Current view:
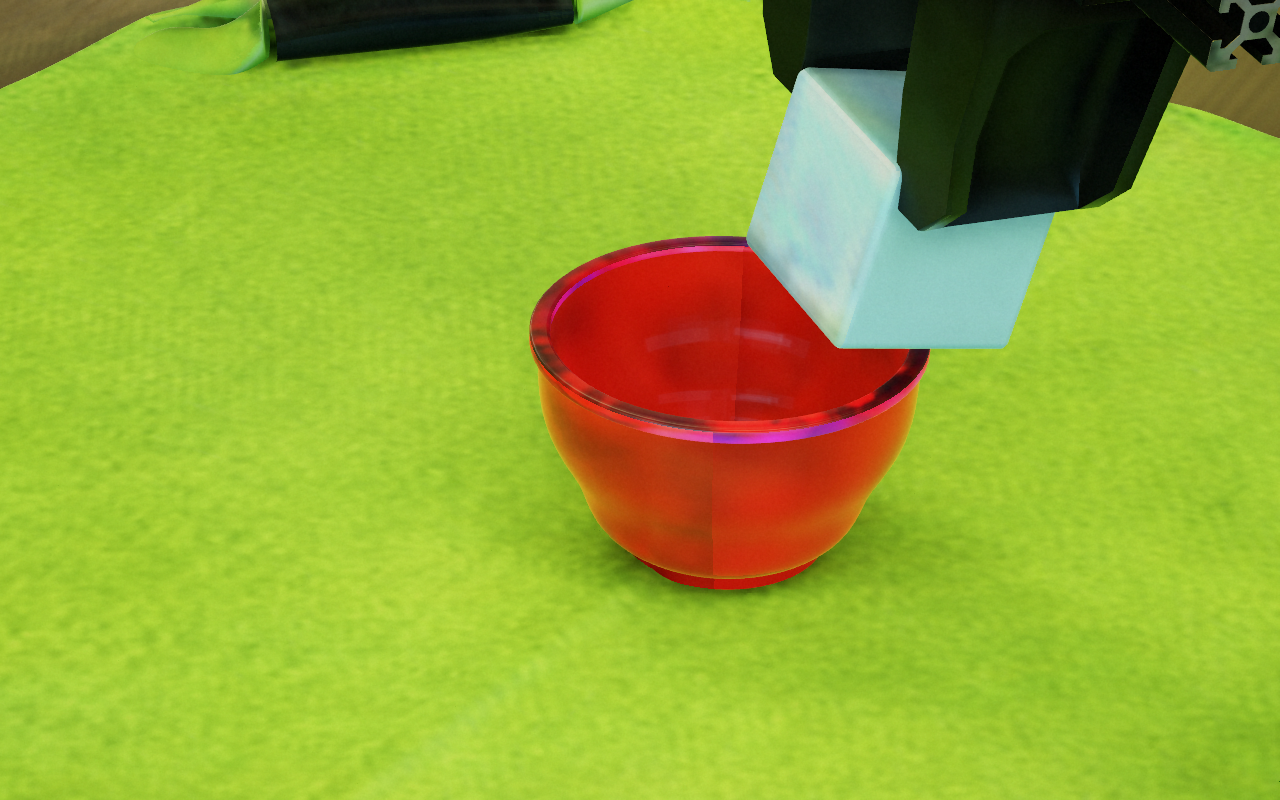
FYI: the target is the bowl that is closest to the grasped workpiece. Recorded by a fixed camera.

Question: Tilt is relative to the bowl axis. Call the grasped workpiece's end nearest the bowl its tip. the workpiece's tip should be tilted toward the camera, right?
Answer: no

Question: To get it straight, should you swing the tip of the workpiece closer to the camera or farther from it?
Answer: farther

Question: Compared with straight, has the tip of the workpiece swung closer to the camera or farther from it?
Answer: closer

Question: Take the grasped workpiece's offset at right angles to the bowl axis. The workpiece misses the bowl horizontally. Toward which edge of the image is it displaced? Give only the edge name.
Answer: right

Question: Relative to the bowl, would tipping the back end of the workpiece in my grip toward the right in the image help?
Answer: No

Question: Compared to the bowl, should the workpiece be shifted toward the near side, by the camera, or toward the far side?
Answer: Toward the far side, 6.6 mm.

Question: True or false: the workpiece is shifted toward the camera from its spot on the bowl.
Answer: True

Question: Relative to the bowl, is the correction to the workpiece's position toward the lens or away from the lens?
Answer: Away from the lens
